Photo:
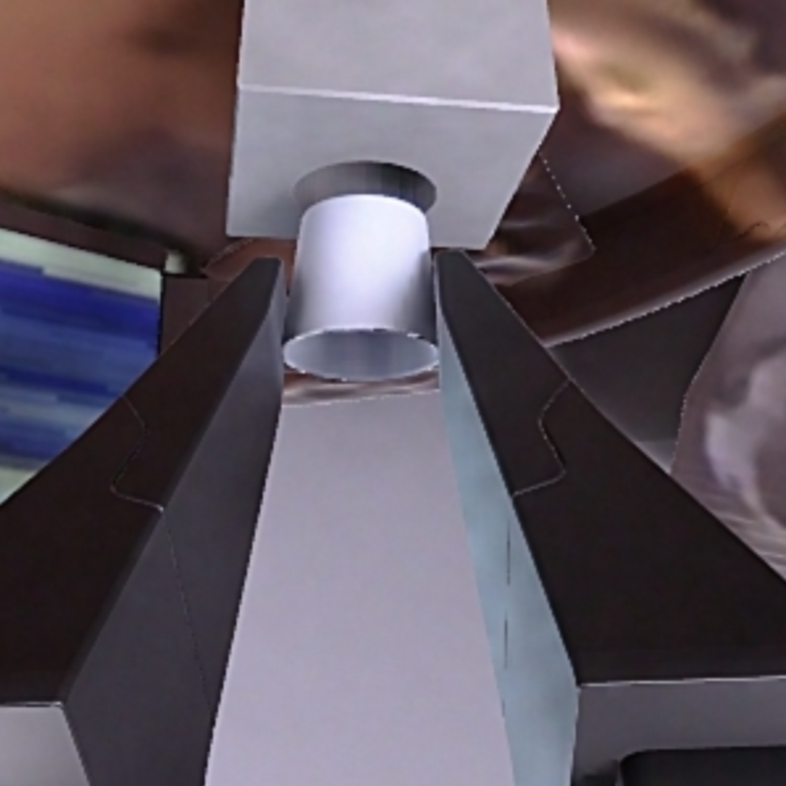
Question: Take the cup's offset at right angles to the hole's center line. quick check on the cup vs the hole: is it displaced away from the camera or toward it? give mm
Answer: toward the camera, 4.2 mm

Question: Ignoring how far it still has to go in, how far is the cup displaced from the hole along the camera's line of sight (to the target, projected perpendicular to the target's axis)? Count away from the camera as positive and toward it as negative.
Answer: -4.2 mm
